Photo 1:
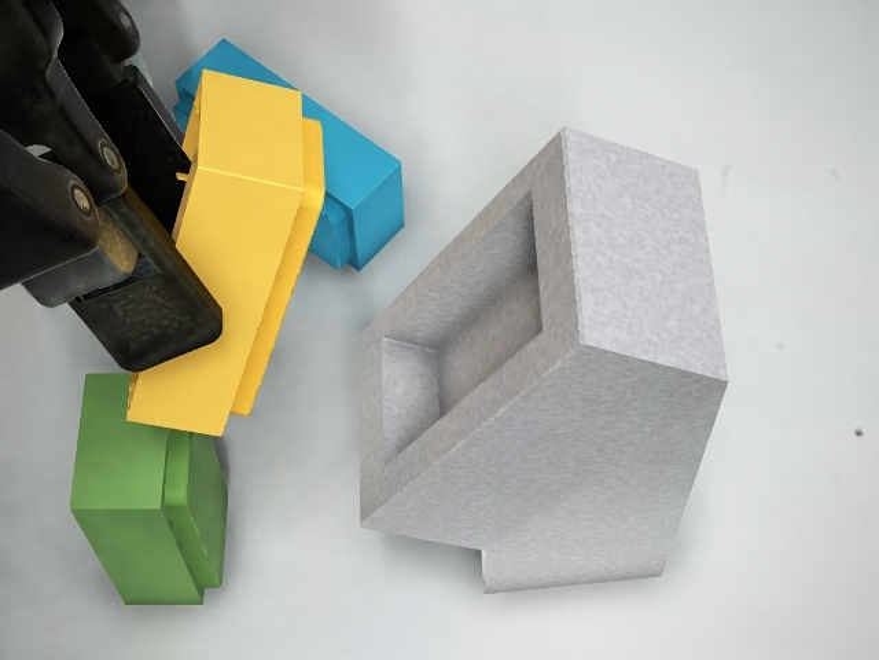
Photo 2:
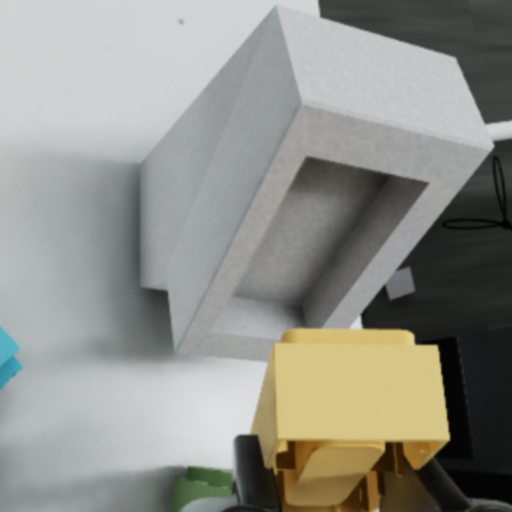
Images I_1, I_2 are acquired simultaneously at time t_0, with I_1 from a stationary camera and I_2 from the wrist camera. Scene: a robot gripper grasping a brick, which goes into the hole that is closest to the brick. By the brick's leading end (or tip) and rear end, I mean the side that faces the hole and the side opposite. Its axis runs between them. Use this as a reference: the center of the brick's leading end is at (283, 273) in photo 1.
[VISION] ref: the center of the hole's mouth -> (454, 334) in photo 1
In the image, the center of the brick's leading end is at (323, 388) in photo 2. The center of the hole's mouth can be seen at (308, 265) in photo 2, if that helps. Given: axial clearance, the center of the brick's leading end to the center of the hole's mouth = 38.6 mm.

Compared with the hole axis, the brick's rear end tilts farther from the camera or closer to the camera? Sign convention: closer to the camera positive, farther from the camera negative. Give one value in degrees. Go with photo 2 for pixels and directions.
-7
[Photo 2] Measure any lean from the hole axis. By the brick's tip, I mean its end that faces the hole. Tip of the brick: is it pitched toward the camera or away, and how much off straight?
Toward, 7°
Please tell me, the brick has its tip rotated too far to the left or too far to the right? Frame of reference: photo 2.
Too far to the right.
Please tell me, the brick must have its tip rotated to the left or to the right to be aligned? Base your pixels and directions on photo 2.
To the left.
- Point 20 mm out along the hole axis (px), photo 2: (322, 327)
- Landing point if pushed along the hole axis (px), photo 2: (295, 261)
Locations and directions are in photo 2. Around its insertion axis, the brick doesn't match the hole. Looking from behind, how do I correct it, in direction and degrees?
Clockwise by 17°
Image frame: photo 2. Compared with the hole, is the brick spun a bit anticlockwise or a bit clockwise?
anticlockwise
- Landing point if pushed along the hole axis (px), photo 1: (454, 316)
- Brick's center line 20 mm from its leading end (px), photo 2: (328, 470)
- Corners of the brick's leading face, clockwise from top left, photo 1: (322, 114), (326, 197), (247, 423), (248, 335)
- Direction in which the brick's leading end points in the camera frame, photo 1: [0.95, 0.18, 0.27]
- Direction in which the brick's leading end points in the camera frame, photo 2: [-0.01, -0.94, 0.35]
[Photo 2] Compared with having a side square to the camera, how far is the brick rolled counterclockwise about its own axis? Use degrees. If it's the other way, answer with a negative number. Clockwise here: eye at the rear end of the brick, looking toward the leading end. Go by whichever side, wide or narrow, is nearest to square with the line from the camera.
-12
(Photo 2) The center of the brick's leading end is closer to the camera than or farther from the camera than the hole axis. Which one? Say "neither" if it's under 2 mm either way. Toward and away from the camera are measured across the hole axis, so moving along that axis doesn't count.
Closer
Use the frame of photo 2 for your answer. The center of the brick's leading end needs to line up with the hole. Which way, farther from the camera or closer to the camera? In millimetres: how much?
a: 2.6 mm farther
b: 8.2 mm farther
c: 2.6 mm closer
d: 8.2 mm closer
a
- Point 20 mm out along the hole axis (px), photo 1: (367, 312)
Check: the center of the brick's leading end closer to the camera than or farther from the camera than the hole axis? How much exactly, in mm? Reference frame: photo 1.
Farther, 1.9 mm
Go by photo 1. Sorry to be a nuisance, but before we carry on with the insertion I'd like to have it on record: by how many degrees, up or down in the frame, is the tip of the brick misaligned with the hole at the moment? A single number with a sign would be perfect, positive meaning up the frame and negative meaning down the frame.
+3°
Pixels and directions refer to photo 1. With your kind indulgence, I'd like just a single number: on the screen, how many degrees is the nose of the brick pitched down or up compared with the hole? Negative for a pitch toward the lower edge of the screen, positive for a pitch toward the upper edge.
+3°
